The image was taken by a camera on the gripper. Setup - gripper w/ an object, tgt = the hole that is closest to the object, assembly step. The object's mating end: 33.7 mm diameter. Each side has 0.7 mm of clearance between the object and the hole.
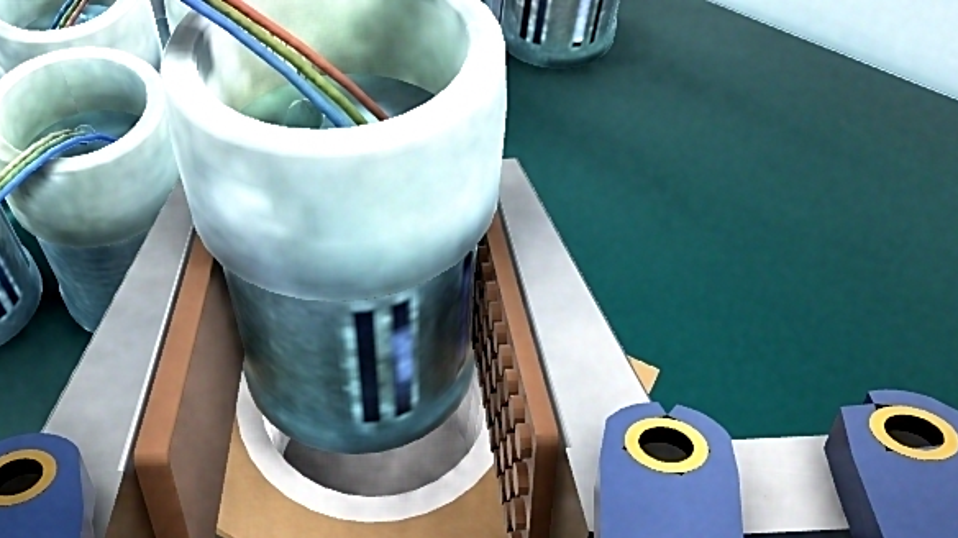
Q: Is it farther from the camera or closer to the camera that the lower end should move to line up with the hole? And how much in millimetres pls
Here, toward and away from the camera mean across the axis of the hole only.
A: closer, 0.2 mm

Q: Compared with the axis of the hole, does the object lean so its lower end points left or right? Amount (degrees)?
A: right, 1 degree

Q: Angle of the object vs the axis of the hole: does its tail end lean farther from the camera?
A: yes

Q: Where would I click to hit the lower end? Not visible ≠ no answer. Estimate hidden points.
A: (359, 358)

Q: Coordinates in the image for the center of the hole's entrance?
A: (374, 393)

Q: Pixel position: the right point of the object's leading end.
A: (474, 351)

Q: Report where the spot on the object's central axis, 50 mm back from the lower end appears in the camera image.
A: (333, 60)

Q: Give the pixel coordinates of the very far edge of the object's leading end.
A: (357, 274)

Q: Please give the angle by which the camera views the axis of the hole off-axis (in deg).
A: 32 degrees

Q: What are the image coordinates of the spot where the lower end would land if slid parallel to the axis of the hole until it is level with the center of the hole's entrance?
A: (361, 392)

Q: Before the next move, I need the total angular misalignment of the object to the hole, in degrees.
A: 4 degrees
